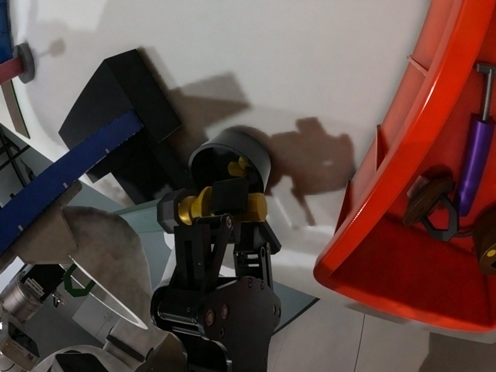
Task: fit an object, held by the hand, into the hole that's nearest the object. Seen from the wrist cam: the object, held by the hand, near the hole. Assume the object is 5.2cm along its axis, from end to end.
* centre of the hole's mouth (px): (190, 210)
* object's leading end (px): (185, 211)
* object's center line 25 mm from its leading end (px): (219, 209)
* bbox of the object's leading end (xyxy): [177, 198, 192, 223]
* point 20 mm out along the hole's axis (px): (212, 206)
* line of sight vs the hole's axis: 41 degrees
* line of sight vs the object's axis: 52 degrees
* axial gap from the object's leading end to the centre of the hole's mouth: 3.1 mm
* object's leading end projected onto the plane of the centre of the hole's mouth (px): (182, 211)
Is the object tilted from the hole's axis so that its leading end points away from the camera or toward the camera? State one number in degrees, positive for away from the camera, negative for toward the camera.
-12
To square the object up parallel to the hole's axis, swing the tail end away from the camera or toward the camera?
toward
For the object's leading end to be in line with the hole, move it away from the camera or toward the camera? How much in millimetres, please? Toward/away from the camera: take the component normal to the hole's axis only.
away, 7.3 mm
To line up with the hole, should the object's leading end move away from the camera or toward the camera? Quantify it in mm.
away, 7.3 mm
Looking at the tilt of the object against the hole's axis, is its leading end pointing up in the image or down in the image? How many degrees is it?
up, 6 degrees
